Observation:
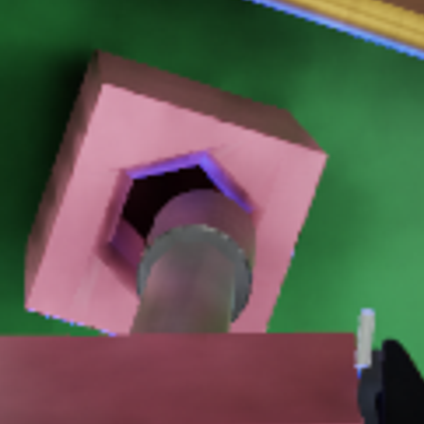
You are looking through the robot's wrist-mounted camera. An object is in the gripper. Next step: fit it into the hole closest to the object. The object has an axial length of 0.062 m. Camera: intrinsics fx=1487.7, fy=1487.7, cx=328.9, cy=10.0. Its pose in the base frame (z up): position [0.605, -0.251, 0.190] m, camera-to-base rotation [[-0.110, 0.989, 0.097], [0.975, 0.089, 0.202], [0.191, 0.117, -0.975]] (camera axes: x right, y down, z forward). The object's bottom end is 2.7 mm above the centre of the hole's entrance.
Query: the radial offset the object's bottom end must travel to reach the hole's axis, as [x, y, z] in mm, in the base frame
[-0.2, -2.5, 0.0]
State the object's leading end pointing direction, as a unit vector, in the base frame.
[-0.03, 0.18, -0.98]
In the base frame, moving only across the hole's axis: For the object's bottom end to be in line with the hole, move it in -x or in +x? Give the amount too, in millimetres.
0 mm
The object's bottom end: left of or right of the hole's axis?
Right
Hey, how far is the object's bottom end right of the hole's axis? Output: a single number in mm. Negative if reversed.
2
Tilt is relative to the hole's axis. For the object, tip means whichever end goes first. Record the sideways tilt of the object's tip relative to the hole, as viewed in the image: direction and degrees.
Right, 10°
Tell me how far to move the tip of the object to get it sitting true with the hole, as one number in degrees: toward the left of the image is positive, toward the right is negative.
10°
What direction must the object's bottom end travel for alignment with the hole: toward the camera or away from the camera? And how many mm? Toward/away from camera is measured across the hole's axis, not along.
Toward, 1 mm
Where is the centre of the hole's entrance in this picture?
(178, 231)
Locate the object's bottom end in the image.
(203, 240)
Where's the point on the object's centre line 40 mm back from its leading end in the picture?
(168, 383)
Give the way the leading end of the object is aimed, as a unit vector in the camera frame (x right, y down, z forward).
[-0.01, -0.13, 0.99]
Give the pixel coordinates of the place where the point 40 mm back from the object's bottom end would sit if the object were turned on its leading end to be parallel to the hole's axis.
(257, 373)
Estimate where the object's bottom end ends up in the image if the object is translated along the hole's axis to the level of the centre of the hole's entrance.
(201, 234)
